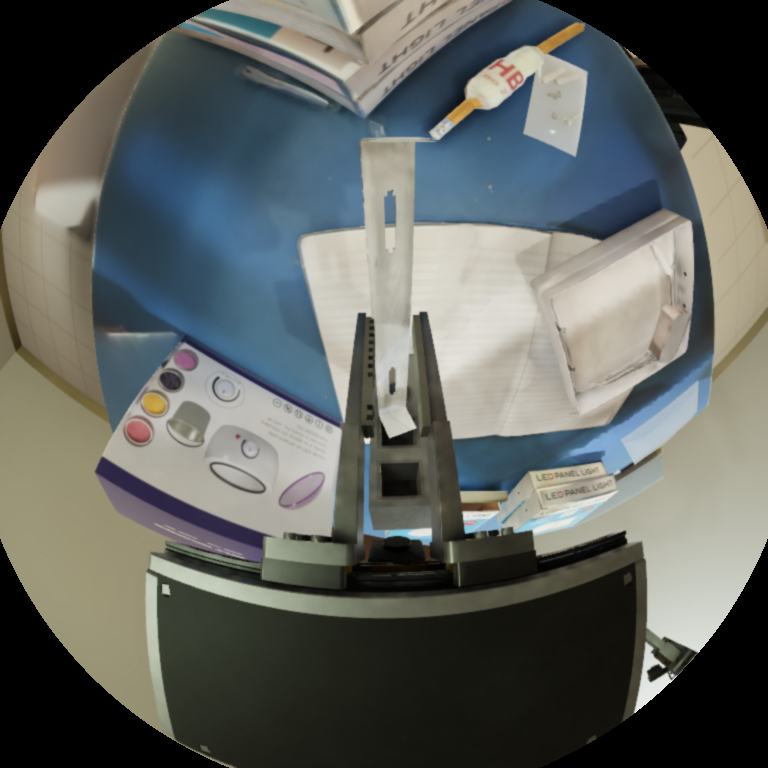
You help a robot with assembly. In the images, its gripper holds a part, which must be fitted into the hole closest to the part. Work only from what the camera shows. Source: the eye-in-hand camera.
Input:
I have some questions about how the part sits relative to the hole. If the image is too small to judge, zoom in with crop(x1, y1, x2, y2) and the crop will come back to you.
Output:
crop(310, 340, 470, 500)
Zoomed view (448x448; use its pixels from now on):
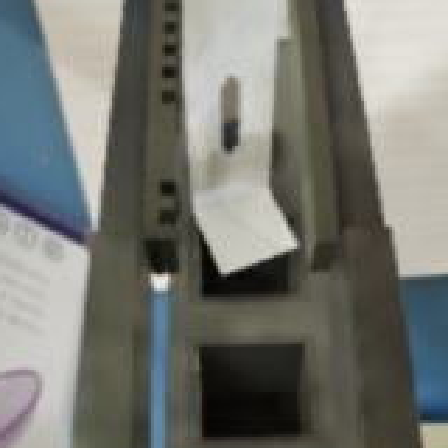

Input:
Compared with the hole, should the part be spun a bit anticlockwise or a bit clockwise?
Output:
clockwise

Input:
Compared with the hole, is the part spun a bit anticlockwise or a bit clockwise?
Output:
anticlockwise

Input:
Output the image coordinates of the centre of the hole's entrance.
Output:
(247, 256)

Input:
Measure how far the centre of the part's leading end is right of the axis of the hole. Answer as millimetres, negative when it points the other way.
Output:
0

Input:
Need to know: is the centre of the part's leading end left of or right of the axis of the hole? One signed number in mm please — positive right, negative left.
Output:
0

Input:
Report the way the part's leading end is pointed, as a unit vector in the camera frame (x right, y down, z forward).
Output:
[0.03, 0.62, 0.78]

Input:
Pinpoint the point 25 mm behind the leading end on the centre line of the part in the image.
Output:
(246, 168)

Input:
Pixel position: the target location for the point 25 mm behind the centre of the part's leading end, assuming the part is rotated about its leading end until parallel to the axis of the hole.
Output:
(246, 156)

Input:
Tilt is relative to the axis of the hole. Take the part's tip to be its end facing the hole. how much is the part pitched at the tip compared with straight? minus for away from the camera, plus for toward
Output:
-8°

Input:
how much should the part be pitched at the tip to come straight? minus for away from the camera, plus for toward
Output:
+8°

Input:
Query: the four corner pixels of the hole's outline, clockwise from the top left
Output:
(197, 221), (292, 218), (300, 293), (197, 296)

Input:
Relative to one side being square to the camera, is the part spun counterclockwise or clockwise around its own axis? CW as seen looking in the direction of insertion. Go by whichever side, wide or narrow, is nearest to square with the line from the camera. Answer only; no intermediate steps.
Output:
Counterclockwise

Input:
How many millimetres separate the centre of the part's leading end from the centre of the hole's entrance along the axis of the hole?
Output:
7 mm

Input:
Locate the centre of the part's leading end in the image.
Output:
(245, 230)

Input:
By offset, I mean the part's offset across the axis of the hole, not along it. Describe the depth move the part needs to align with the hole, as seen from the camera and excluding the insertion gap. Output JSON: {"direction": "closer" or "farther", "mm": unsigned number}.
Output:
{"direction": "closer", "mm": 3}

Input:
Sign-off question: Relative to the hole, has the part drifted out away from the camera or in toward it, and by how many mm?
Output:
Out away from the camera, 3 mm

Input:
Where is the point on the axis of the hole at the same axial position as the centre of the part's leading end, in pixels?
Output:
(247, 239)

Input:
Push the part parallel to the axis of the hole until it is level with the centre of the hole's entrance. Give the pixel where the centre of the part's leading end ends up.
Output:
(245, 247)

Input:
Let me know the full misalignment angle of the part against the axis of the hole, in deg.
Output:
8
